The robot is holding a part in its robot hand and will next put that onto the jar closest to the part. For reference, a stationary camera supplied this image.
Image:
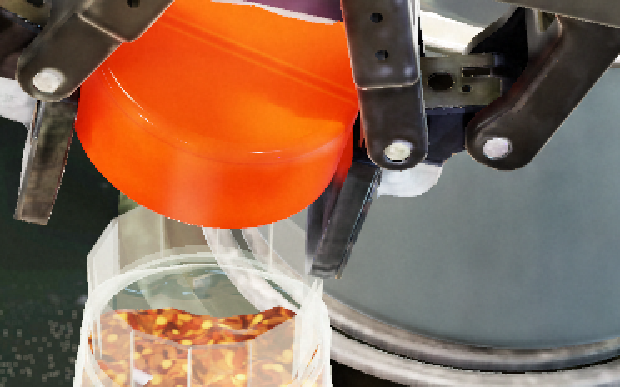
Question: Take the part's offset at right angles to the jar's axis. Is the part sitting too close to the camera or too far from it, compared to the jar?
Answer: Too far
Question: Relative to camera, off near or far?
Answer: Far
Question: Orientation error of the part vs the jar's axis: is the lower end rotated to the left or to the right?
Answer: Left
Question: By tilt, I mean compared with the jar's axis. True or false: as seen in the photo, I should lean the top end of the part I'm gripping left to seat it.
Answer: True
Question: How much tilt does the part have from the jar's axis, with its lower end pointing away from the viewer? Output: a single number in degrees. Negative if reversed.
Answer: 9.0
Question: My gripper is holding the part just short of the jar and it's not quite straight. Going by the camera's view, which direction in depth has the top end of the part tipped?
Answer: Toward the camera
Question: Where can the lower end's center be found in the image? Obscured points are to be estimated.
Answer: (207, 121)
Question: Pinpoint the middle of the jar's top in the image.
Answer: (204, 267)
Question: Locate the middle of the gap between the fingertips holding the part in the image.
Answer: (177, 227)
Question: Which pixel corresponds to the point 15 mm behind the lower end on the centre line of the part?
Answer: (223, 71)
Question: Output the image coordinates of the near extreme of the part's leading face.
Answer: (201, 227)
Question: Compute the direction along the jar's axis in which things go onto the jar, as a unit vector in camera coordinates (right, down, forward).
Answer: [-0.01, 0.76, 0.65]
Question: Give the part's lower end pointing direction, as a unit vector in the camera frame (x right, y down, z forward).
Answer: [-0.22, 0.63, 0.74]
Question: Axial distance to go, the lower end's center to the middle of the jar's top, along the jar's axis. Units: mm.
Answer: 33.1 mm
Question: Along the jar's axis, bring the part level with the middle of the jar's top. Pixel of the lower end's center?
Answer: (205, 241)
